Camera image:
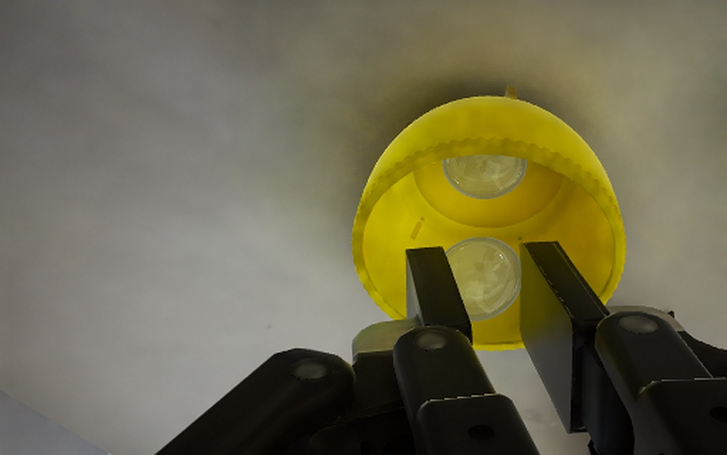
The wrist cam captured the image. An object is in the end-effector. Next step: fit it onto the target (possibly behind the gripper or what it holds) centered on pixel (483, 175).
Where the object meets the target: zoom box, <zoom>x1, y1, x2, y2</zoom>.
<zoom>330, 90, 590, 350</zoom>
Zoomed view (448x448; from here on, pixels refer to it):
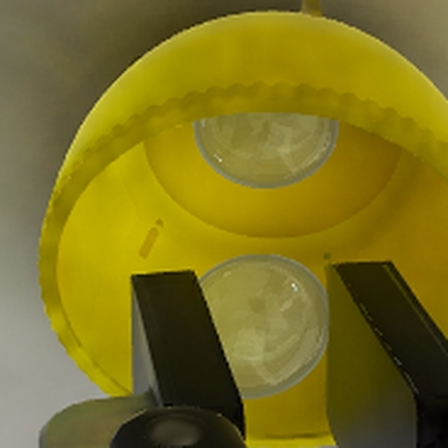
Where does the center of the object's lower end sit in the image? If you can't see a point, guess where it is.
[249, 314]
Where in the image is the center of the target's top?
[264, 147]
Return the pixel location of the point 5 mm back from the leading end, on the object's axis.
[256, 340]
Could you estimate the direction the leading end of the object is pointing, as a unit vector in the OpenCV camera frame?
[-0.08, -0.56, 0.82]
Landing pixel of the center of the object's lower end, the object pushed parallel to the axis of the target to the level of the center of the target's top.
[255, 162]
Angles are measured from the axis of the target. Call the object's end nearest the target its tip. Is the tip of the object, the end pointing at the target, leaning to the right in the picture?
No
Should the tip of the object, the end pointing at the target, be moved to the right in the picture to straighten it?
Yes
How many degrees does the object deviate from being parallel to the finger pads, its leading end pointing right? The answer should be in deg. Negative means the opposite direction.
0
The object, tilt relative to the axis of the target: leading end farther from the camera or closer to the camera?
farther
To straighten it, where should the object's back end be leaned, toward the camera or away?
It should be leaned away from the camera.
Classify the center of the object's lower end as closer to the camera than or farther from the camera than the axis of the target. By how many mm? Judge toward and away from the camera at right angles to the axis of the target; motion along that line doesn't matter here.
2.5 mm farther
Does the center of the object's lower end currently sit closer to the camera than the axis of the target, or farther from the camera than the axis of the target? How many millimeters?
2.5 mm farther
